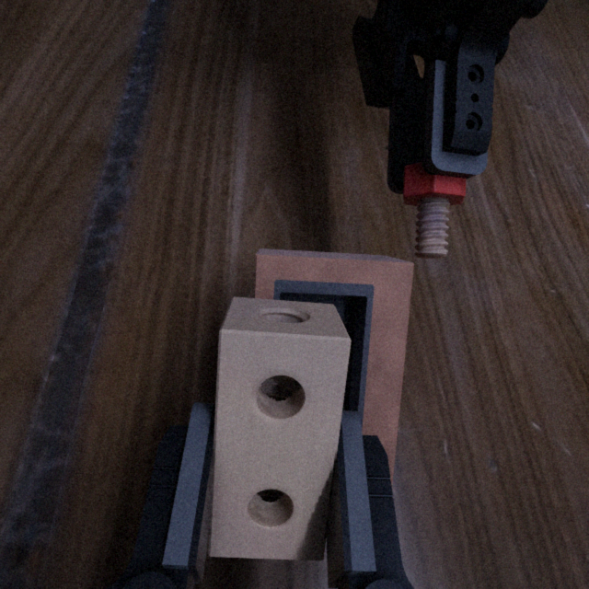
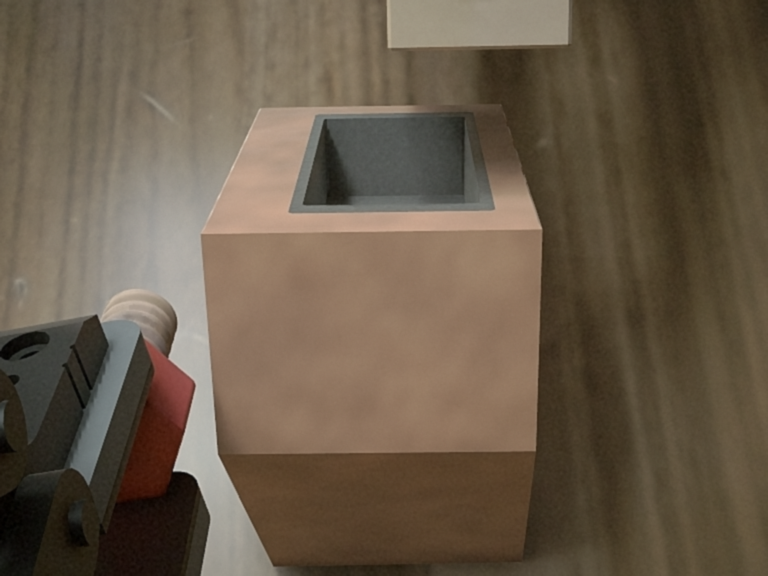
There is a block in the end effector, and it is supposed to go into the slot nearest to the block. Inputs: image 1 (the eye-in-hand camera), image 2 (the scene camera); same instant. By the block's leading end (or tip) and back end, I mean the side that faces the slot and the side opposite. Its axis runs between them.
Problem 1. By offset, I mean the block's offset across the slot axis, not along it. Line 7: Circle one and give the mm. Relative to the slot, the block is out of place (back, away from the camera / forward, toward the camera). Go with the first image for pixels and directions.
Forward, toward the camera, 5.3 mm
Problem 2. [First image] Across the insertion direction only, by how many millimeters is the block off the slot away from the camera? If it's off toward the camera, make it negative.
-5.3 mm
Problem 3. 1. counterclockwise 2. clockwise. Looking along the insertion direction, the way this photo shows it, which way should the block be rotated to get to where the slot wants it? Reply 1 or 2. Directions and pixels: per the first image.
1
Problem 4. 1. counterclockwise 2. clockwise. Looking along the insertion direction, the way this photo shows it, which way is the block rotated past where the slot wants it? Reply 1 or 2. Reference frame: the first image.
2
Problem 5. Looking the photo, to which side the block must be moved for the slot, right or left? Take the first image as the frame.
Right
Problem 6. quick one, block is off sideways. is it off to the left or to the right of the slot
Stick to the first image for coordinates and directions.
to the left
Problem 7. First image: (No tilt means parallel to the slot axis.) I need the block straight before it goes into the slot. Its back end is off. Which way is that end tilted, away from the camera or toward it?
Away from the camera.
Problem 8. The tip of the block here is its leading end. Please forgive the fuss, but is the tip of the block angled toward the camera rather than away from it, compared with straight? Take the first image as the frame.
Yes
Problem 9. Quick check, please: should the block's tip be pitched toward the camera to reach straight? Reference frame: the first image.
No
